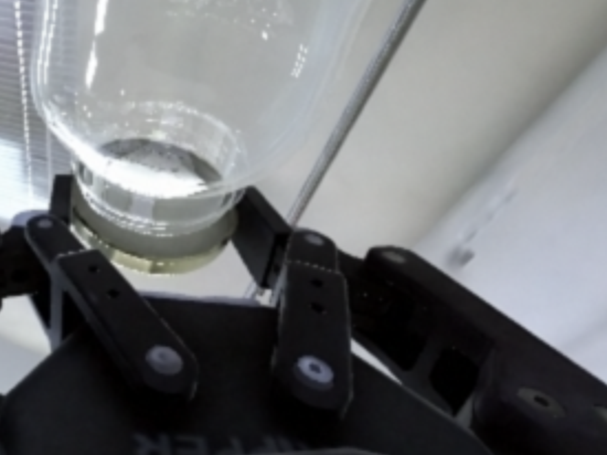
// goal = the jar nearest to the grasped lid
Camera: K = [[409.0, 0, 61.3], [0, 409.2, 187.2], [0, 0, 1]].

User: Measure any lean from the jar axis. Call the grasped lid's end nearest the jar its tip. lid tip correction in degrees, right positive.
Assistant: -4

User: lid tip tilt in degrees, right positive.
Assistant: 4

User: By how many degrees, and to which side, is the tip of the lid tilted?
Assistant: 4° to the right
